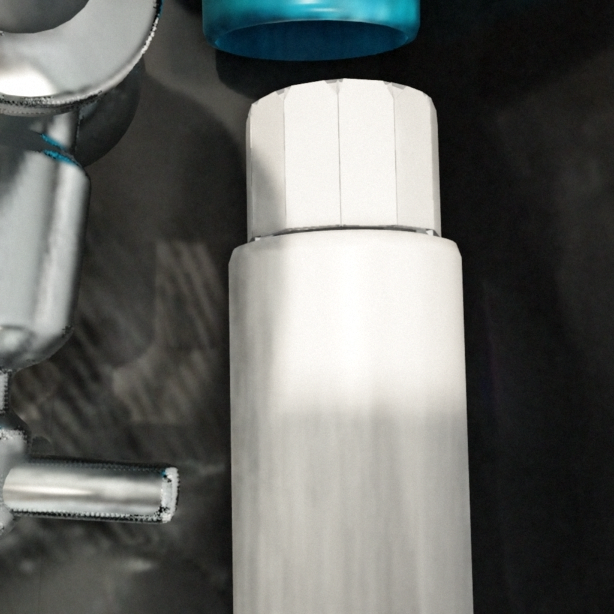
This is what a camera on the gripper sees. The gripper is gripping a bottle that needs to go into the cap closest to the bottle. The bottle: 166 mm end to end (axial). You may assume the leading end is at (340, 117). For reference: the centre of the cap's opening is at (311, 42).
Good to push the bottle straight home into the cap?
No. Swing the bottle's rear end 15° further from the camera, pivoting on its leading end. Shift the bottle 5 mm to the left and 7 mm further from the camera. Then guide it straight in.
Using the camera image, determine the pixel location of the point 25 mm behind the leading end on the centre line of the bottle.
(343, 257)
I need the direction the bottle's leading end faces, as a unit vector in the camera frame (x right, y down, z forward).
[-0.02, -1.00, 0.05]
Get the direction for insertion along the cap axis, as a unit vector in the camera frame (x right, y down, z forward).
[-0.02, -0.98, -0.20]
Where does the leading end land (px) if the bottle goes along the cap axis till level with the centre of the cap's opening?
(339, 32)
